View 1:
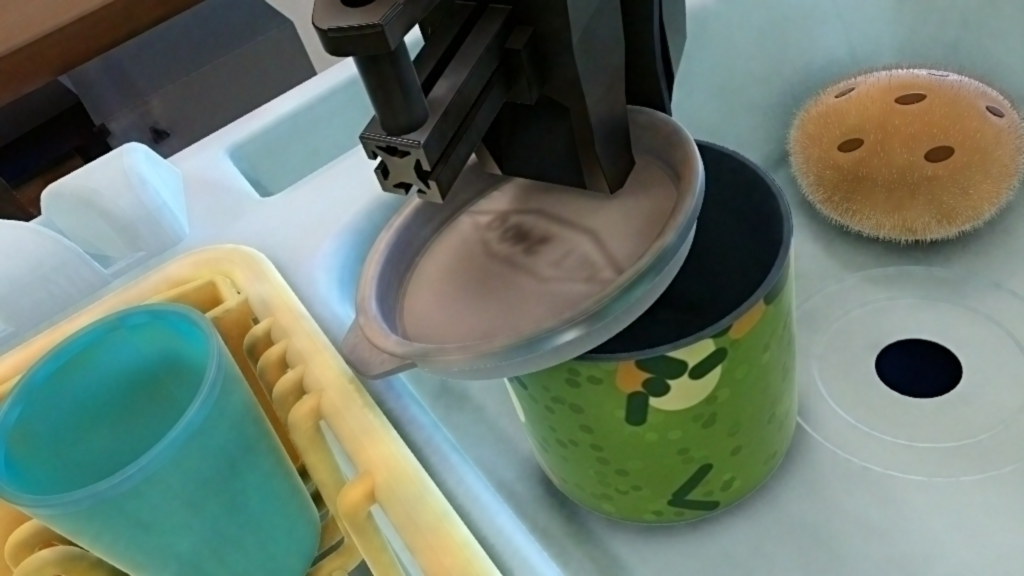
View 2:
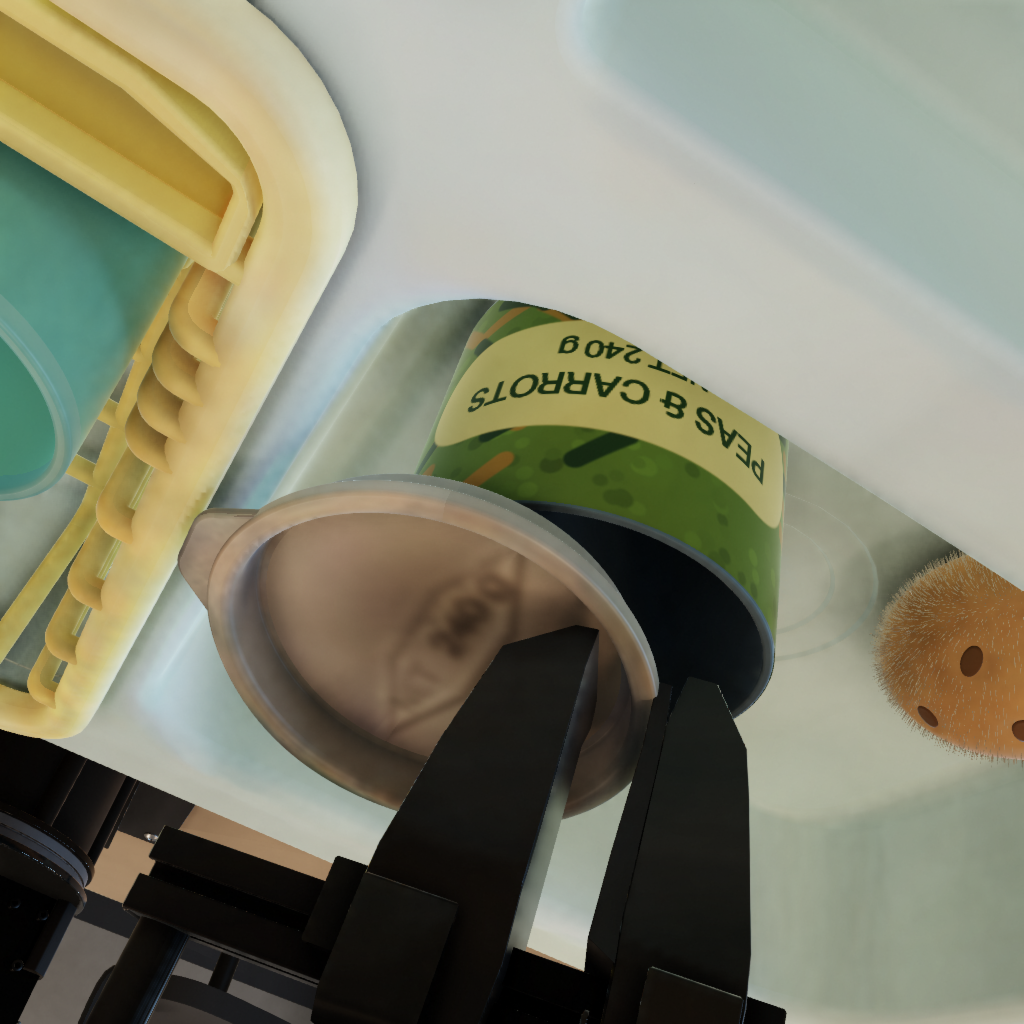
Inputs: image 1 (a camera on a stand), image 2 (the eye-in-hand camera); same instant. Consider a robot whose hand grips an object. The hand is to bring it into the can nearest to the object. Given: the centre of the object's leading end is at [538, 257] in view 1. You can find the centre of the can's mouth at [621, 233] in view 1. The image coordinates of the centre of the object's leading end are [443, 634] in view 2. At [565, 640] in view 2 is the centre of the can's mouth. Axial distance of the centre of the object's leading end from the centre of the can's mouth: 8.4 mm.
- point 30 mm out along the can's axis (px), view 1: [593, 104]
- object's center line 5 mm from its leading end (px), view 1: [527, 236]
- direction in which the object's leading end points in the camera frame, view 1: [0.42, 0.70, 0.58]
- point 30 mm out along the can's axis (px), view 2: [523, 820]
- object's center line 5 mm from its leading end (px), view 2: [433, 658]
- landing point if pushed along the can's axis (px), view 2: [457, 589]
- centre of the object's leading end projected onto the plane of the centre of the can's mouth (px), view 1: [548, 289]
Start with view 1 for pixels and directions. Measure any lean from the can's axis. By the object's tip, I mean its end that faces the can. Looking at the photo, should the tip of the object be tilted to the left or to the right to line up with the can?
To the left.
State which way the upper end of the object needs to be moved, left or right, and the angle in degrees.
Right, 10 degrees
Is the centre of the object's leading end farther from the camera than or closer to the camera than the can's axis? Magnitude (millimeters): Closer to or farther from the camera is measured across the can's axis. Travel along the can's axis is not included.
9.9 mm closer
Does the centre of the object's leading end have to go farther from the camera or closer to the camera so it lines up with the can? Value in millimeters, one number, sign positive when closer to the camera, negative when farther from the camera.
-9.9
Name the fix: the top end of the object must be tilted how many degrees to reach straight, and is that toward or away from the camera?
6 degrees toward the camera
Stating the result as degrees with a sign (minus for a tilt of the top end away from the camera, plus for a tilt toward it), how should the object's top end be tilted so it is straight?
+6°
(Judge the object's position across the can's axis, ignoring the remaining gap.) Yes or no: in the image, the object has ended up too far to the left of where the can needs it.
Yes
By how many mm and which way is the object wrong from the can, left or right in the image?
16.0 mm left
